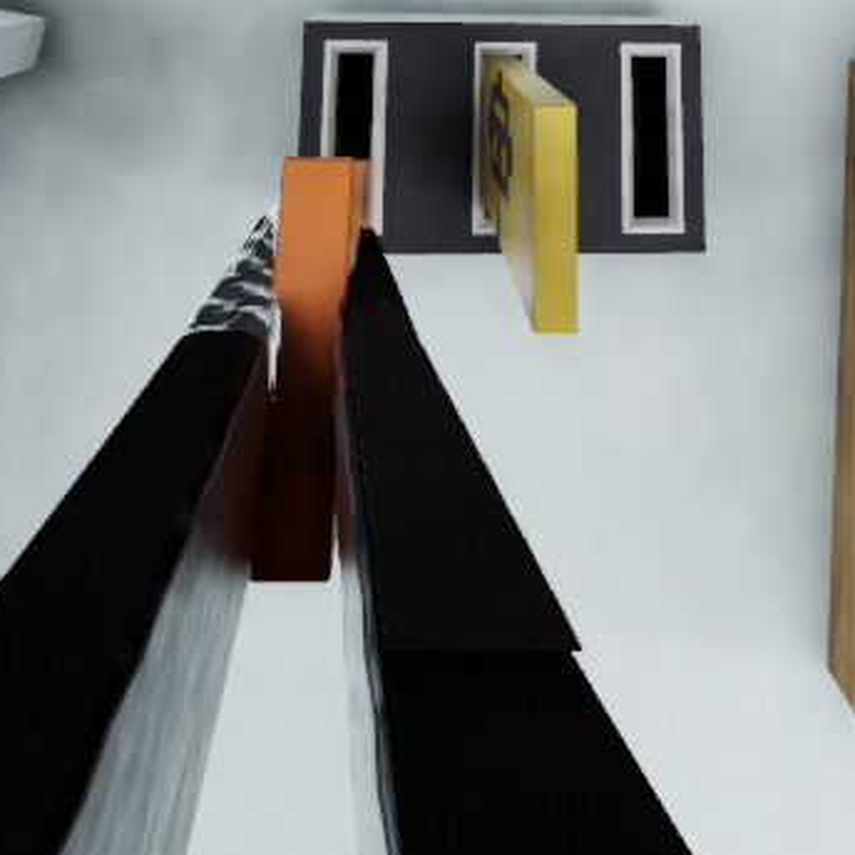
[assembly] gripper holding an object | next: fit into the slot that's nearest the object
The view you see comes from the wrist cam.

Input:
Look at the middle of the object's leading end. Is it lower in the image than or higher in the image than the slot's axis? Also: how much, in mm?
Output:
14.8 mm lower
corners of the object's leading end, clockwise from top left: (336, 158), (373, 158), (363, 364), (323, 364)
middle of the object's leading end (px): (349, 257)
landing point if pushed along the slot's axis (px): (356, 206)
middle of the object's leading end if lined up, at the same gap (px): (346, 172)
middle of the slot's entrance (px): (353, 136)

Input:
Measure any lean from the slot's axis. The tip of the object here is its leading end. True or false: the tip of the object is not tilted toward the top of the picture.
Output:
True

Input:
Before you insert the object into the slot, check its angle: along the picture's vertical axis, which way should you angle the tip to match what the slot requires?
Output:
Up

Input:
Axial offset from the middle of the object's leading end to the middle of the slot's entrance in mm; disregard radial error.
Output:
Can't tell exactly from nearly end-on: about 19 to 43 mm. A look from the side would settle it.
